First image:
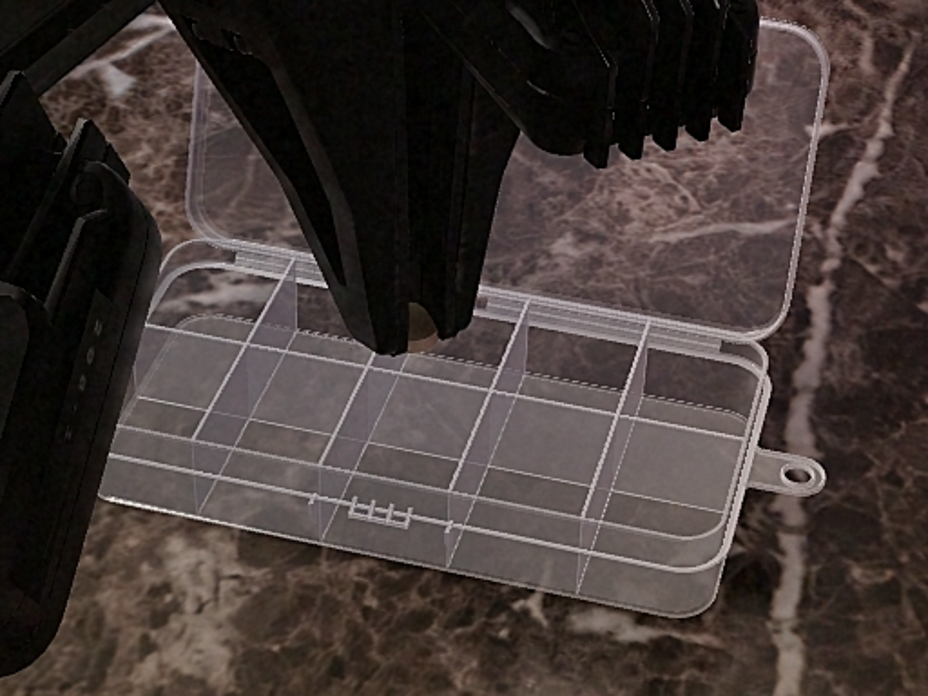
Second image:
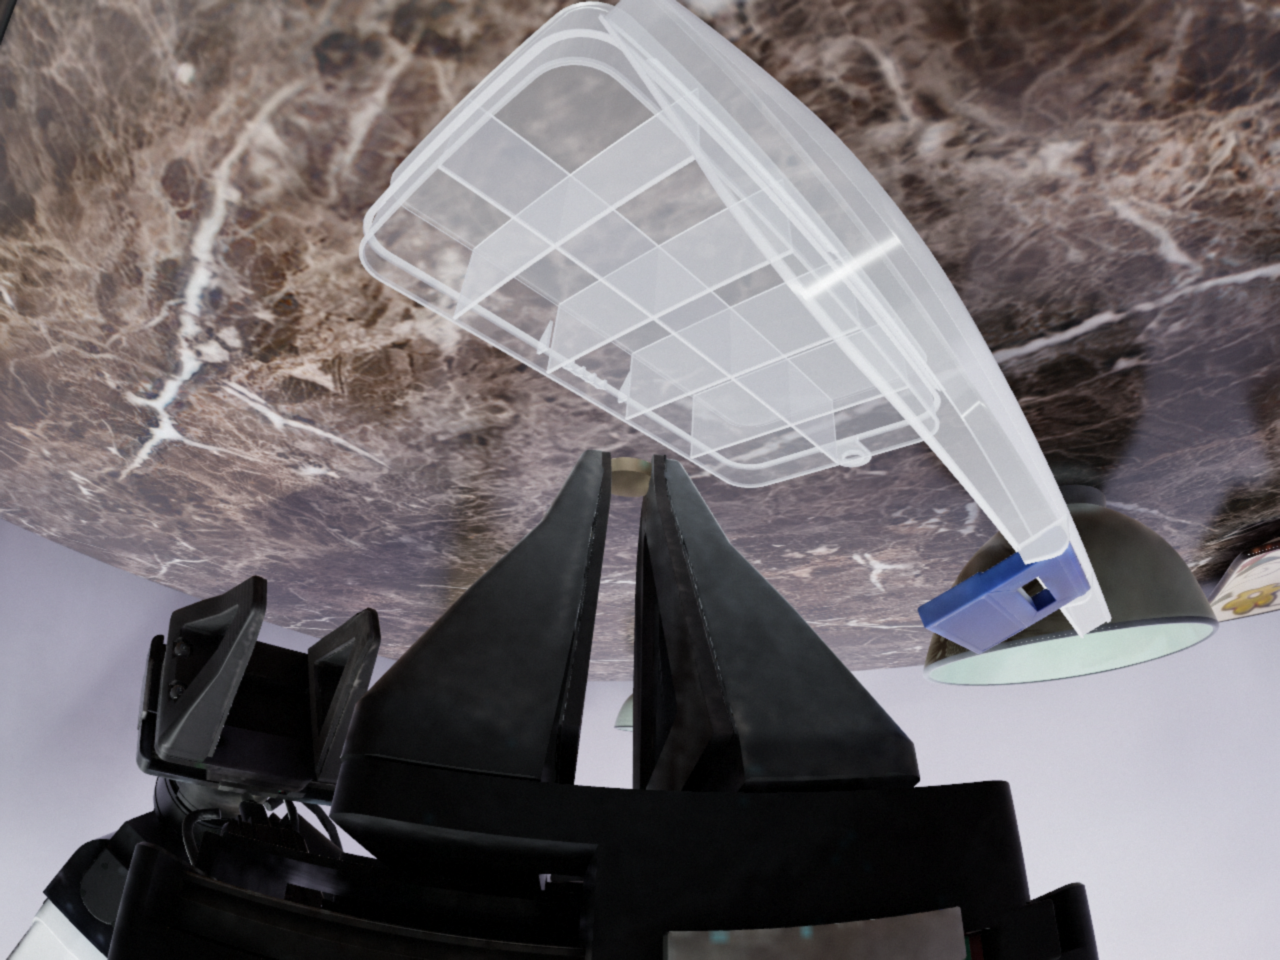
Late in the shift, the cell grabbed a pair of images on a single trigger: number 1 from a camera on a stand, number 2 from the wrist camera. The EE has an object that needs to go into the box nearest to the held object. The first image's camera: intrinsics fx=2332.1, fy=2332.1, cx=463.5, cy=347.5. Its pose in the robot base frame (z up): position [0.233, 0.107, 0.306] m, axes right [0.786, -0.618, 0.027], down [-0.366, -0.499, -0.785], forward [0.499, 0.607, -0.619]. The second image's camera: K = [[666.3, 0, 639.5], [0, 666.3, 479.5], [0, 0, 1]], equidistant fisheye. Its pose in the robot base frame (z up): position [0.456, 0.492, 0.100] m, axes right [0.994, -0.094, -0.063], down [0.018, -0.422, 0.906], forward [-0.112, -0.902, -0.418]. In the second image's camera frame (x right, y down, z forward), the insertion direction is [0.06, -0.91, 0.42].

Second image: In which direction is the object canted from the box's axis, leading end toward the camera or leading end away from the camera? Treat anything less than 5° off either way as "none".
none
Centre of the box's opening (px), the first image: [406, 427]
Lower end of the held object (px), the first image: [407, 340]
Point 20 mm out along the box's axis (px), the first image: [408, 344]
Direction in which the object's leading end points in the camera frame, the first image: [-0.02, 0.79, 0.61]
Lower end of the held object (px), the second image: [629, 464]
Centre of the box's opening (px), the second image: [637, 375]
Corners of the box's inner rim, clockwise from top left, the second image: [549, 373], [653, 320], [728, 377], [625, 418]
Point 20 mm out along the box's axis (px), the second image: [631, 458]
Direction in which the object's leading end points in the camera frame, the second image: [0.06, -0.90, 0.43]
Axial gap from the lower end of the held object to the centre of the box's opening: 21.3 mm
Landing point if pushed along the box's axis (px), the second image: [636, 375]
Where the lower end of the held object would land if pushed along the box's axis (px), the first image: [406, 428]
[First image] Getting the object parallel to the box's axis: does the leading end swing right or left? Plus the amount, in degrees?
0°
